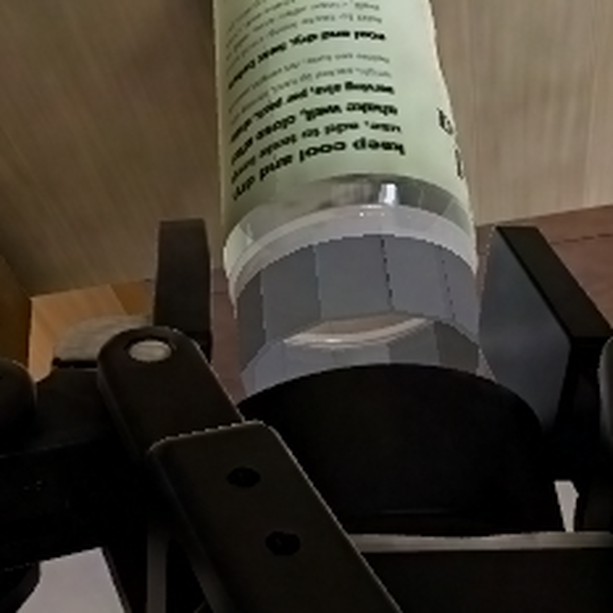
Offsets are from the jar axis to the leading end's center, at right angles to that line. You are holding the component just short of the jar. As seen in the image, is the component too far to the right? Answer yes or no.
No
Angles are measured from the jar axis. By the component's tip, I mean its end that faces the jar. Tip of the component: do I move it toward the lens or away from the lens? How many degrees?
Toward the lens, 6°
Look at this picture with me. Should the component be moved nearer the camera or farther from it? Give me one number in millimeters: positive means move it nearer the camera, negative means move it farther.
-27.3 mm
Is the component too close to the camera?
Yes.
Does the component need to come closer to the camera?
No.
